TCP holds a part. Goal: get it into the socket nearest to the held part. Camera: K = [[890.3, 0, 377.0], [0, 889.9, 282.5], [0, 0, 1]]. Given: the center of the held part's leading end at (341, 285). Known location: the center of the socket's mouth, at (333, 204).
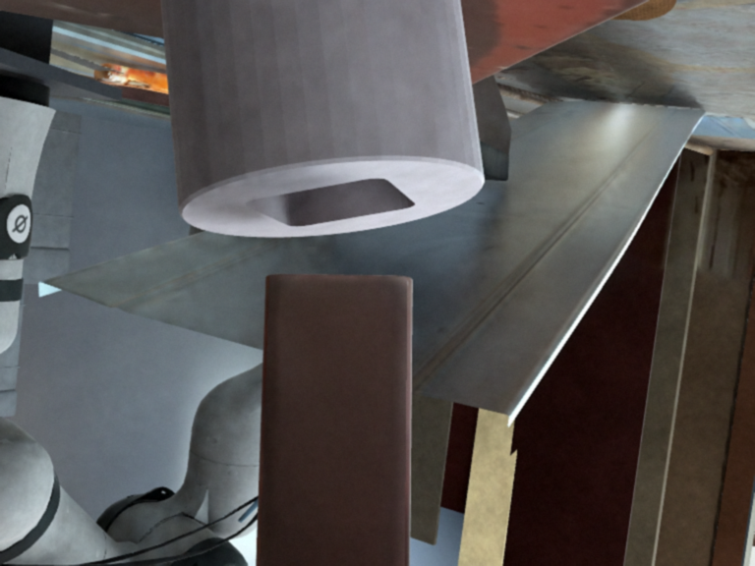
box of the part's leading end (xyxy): [263, 273, 413, 296]
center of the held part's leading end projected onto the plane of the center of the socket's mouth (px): (332, 206)
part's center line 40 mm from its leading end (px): (336, 522)

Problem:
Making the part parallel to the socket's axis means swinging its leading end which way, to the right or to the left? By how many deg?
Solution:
left, 7°
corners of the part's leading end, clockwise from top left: (263, 273), (413, 275), (408, 296), (280, 294)
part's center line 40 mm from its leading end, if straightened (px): (367, 520)

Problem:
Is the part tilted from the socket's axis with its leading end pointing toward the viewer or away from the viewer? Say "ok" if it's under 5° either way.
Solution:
ok
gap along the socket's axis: 14.2 mm

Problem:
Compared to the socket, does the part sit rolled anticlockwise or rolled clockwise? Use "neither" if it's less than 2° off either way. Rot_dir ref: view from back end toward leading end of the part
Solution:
clockwise

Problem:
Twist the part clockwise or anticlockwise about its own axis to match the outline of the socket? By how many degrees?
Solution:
anticlockwise, 15°
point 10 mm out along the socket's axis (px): (339, 260)
